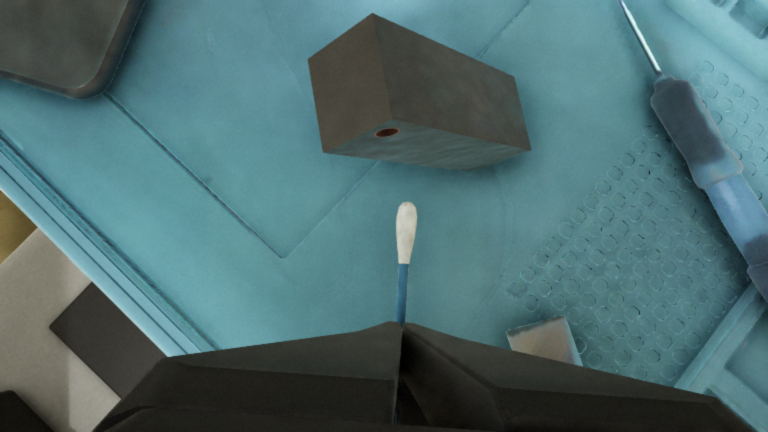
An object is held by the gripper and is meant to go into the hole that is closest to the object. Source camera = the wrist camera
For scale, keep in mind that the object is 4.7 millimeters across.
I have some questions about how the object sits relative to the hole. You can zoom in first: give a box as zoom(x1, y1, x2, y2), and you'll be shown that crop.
zoom(270, 40, 580, 350)
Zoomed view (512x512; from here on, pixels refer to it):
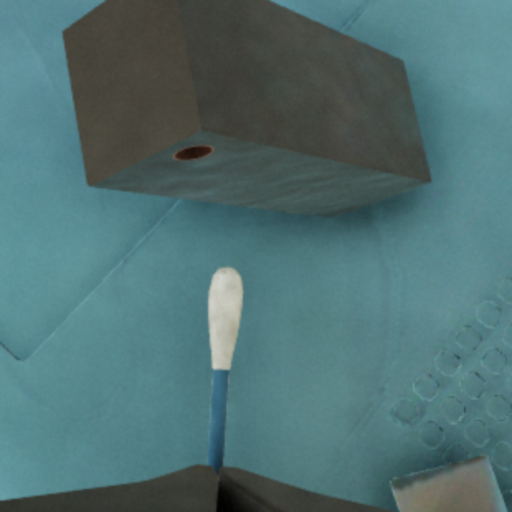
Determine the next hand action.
Tilt the object's rear end 14° right, pivoting on its leading end. Move the object 2 mm left and 2 mm to the far side. Then slide it straight in.
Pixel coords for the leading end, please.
(227, 267)
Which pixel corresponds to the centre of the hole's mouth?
(193, 153)
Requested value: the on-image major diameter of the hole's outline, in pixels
37
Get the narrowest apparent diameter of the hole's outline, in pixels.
12
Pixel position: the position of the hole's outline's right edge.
(212, 149)
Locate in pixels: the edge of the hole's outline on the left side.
(174, 156)
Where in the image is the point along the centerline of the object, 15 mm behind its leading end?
(220, 373)
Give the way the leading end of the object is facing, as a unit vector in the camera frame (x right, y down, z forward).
[0.07, -0.98, 0.17]
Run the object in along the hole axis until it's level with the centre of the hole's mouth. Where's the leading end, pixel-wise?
(204, 146)
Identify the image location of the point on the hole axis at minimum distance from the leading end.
(215, 271)
